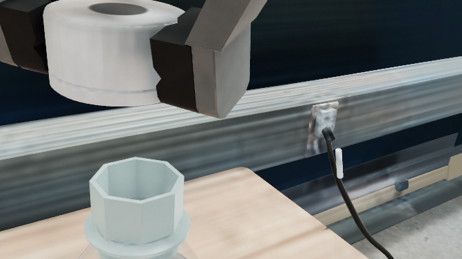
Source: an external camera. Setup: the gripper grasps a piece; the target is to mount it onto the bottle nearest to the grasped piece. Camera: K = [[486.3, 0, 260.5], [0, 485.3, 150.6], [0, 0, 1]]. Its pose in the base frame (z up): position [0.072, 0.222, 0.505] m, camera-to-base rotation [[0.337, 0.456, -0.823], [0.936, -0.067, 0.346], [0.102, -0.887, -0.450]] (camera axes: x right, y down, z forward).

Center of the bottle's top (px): [138, 178]
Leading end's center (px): [120, 82]
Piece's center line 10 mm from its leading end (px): [119, 41]
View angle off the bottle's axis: 59°
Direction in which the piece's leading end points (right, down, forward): [-0.10, 0.89, 0.45]
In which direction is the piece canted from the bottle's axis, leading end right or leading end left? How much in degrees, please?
0°
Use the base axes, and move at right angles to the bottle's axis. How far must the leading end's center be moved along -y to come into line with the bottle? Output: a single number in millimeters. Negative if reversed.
-4.7
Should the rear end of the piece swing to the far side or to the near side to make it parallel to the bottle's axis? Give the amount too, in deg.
0°
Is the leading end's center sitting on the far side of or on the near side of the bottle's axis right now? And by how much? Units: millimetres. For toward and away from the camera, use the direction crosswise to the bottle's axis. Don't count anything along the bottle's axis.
Near side, 8.1 mm
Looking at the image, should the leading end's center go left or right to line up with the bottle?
Right
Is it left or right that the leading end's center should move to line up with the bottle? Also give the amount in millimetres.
Right, 3.9 mm
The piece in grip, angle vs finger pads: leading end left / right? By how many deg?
0°
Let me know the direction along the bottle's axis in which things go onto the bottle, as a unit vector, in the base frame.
[0.00, 0.00, -1.00]
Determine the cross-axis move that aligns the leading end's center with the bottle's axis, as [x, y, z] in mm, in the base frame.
[-7.6, 4.7, 0.0]
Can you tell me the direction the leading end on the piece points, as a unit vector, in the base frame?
[0.00, 0.00, -1.00]
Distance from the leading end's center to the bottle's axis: 9.0 mm
